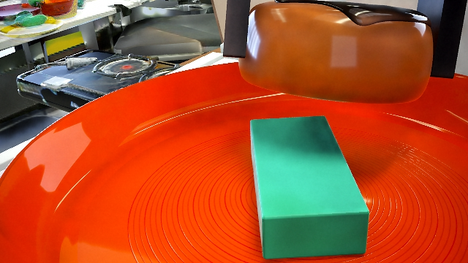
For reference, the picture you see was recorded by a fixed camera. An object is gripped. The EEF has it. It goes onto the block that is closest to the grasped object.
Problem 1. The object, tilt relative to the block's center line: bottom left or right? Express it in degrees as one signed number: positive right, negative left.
-7
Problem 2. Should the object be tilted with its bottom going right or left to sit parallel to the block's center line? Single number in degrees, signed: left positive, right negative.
-7
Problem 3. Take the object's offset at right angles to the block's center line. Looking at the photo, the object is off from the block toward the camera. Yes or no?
No
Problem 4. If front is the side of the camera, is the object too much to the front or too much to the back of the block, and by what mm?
Too much to the back, 20 mm.
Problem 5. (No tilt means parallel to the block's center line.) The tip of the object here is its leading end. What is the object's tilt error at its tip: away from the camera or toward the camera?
The tip is off by 14° toward the camera.
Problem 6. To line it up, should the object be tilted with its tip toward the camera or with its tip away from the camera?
Tilt it 14° with its tip away from the camera.
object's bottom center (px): (327, 87)
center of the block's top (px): (299, 156)
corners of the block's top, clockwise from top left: (248, 118), (325, 113), (371, 210), (261, 217)
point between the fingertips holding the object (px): (329, 82)
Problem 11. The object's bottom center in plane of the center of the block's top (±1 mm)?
no
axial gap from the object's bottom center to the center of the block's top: 15 mm
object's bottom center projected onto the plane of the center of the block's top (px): (326, 128)
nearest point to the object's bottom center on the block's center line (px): (299, 111)
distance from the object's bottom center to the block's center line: 21 mm
